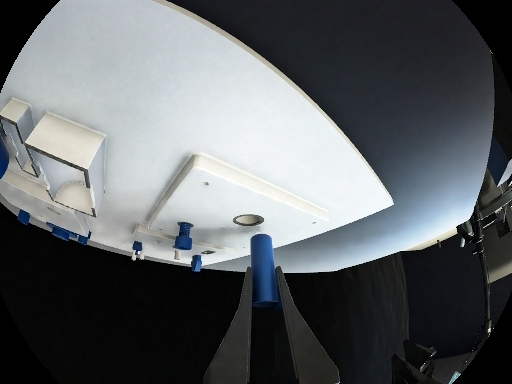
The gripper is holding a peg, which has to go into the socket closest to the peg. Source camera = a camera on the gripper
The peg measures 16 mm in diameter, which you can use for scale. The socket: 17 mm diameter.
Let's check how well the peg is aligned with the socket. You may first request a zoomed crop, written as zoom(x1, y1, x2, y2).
zoom(210, 180, 340, 310)
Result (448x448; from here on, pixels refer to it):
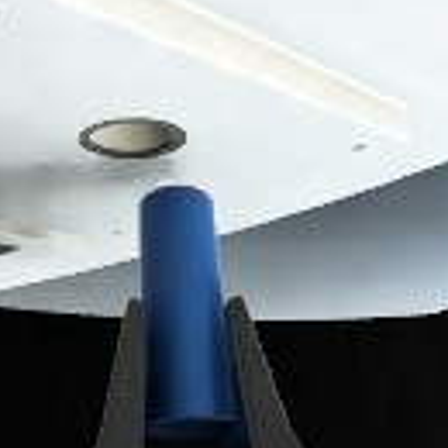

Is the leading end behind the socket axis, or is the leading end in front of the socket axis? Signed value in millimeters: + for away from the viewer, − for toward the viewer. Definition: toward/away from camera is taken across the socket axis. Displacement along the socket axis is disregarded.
14

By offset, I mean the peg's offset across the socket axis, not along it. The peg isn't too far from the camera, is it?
Yes, it is.

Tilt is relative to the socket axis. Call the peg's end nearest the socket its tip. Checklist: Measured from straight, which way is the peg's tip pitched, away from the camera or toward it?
The tip is pitched 18.3° away from the camera.

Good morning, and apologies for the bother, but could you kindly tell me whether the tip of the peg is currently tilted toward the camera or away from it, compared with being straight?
Away
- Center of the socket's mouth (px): (132, 139)
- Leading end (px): (175, 205)
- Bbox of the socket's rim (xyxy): [89, 123, 175, 154]
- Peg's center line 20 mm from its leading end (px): (180, 287)
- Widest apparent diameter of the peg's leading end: 75 px
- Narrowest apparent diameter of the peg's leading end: 42 px
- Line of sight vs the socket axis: 68.3°
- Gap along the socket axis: 10 mm
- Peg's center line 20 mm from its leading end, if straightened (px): (179, 297)
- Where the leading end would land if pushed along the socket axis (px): (174, 161)
